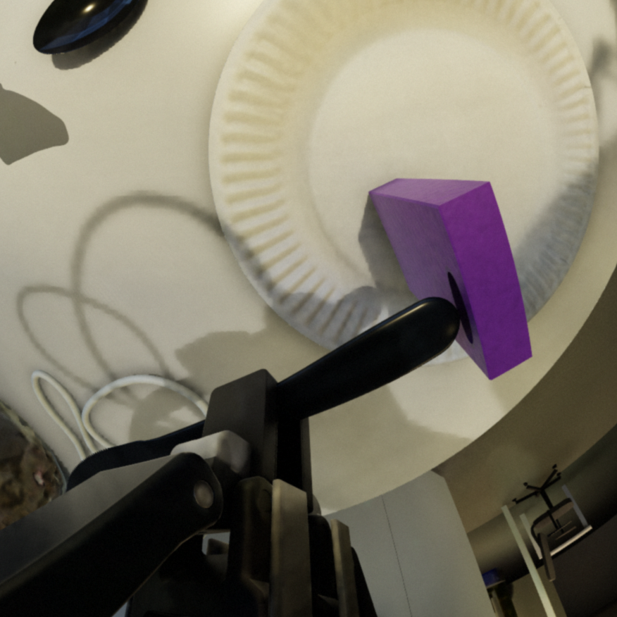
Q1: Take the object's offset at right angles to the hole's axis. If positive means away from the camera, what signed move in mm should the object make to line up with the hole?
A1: -1.9 mm
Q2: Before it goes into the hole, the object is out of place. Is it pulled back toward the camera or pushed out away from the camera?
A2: Pushed out
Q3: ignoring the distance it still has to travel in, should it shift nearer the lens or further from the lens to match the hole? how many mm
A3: nearer the lens, 1.9 mm
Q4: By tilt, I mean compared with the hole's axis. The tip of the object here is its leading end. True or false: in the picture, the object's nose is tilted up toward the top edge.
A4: True
